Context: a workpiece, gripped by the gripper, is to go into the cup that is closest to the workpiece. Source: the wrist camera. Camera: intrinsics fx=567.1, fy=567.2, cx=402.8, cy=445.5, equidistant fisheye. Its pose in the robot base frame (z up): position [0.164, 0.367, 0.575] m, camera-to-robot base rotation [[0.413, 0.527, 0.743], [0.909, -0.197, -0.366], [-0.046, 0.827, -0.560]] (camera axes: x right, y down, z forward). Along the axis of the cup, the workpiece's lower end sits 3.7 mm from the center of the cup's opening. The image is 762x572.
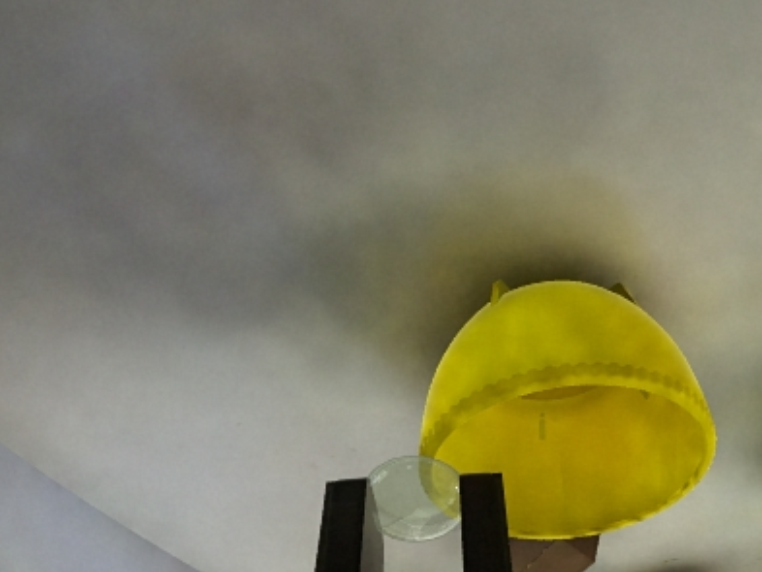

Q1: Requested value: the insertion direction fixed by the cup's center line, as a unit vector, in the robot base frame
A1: [0.00, 0.00, -1.00]
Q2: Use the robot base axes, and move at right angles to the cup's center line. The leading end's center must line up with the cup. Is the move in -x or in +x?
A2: +x
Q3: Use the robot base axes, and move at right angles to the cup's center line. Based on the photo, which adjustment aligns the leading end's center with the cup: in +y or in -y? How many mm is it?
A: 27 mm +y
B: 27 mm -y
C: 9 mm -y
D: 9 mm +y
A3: A
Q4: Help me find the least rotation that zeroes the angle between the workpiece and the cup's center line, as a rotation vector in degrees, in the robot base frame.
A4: [7, 14, 0]
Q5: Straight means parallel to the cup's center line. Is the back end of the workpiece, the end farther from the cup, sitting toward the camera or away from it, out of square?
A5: Toward the camera
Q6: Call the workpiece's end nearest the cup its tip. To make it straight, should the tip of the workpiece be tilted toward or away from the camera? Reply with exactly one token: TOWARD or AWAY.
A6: TOWARD
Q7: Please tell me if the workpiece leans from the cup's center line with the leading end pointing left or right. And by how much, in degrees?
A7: 3 deg left
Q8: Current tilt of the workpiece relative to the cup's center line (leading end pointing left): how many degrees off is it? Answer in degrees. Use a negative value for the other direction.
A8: 3
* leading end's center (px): [415, 490]
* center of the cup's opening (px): [570, 476]
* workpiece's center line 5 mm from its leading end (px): [414, 510]
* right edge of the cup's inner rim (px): [700, 468]
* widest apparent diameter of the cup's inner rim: 275 px
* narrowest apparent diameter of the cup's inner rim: 146 px
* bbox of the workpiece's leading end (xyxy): [362, 450, 468, 526]
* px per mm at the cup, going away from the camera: 2.7
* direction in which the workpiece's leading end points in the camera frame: [0.03, -0.64, 0.77]
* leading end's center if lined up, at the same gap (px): [572, 493]
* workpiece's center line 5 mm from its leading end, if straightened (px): [414, 515]
